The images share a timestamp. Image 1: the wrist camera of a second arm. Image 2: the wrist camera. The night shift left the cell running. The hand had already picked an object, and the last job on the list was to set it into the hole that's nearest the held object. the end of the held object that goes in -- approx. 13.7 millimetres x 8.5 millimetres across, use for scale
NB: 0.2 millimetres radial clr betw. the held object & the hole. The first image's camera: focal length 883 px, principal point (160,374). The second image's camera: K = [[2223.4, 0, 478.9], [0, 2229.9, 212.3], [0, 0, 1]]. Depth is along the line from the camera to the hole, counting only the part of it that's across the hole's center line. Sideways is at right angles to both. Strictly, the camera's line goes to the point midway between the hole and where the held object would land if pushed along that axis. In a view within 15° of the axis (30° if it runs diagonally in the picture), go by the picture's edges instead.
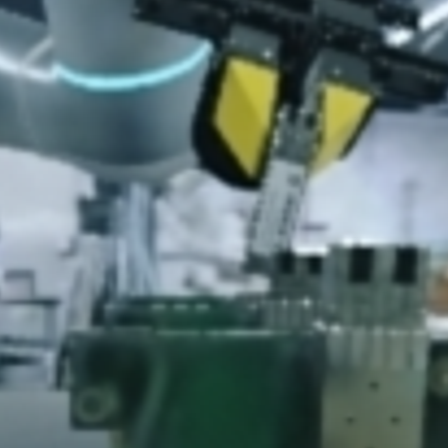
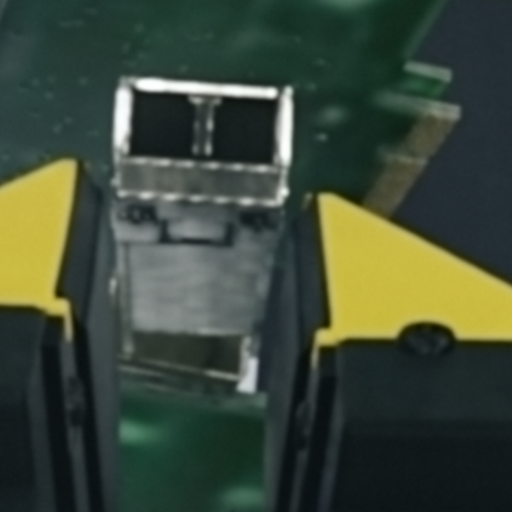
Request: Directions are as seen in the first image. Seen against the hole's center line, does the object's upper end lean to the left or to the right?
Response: Right
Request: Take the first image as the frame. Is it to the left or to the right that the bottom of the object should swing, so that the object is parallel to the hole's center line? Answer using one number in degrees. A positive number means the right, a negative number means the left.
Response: +12
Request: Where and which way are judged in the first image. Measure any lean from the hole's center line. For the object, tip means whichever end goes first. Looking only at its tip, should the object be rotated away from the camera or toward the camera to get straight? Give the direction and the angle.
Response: Away from the camera, 16°
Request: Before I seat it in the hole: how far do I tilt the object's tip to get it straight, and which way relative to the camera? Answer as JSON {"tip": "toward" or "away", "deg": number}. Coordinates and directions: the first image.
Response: {"tip": "away", "deg": 16}
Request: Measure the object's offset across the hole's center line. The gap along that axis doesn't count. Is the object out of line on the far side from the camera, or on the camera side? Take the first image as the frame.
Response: On the far side from the camera, 1.5 mm.
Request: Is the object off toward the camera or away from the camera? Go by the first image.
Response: away from the camera
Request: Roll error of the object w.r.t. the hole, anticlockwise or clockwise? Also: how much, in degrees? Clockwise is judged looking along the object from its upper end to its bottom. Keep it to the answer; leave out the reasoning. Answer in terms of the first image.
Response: Anticlockwise, 3°
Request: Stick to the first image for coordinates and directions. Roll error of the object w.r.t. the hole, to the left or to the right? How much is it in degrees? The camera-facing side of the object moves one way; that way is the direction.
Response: Right, 3°
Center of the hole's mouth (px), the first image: (261,291)
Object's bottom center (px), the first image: (259,277)
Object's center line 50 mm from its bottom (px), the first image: (296,134)
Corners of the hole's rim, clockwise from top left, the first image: (238,290), (280,291), (284,292), (240,291)
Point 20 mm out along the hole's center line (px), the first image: (263,228)
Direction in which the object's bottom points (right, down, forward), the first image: [-0.25, 0.96, -0.12]
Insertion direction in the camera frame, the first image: [-0.02, 0.99, 0.13]
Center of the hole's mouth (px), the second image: (178,324)
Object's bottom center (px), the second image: (192,318)
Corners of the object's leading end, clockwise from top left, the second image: (128,274), (262,282), (257,362), (122,355)
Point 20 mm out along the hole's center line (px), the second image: (233,232)
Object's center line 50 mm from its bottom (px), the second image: (201,159)
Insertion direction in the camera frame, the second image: [-0.37, 0.48, 0.79]
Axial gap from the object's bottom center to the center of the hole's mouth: 4.4 mm
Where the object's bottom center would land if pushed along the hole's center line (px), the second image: (181,337)
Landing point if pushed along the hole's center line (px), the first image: (259,291)
